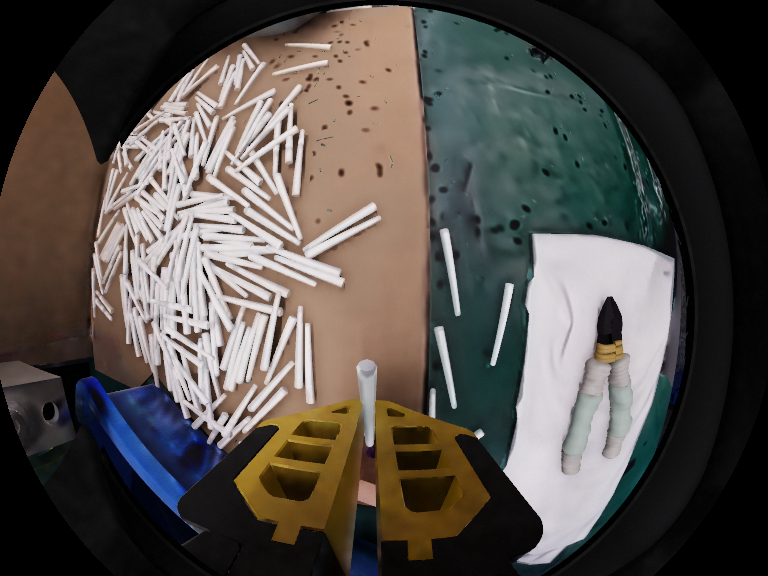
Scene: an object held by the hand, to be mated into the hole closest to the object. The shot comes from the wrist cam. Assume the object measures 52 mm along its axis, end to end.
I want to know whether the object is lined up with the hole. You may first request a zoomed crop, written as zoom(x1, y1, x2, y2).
zoom(320, 380, 420, 480)
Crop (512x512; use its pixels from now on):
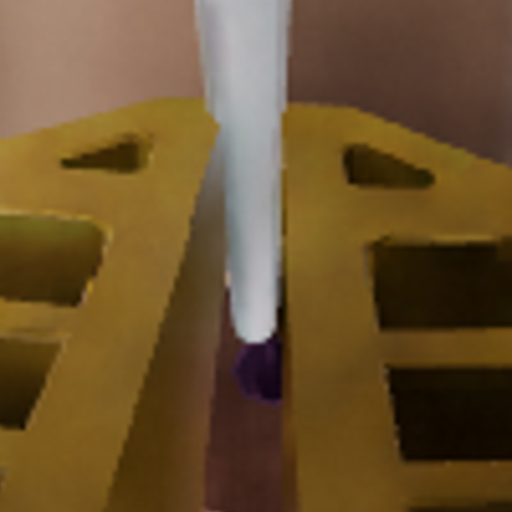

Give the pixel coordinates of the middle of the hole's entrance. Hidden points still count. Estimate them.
(272, 369)

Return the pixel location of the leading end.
(255, 328)

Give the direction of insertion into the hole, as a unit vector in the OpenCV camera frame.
[0.08, 0.86, 0.51]

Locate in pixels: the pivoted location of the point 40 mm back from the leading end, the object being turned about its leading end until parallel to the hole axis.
(181, 44)

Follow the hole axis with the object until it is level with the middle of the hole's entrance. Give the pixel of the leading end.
(267, 373)

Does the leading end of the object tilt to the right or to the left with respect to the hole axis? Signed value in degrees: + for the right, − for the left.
-5

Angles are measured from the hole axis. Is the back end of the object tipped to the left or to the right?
right

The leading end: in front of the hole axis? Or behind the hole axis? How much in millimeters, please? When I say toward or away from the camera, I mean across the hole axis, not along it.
0 mm

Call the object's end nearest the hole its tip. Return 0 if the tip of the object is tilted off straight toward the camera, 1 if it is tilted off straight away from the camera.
1

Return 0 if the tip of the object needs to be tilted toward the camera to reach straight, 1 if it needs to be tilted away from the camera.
0
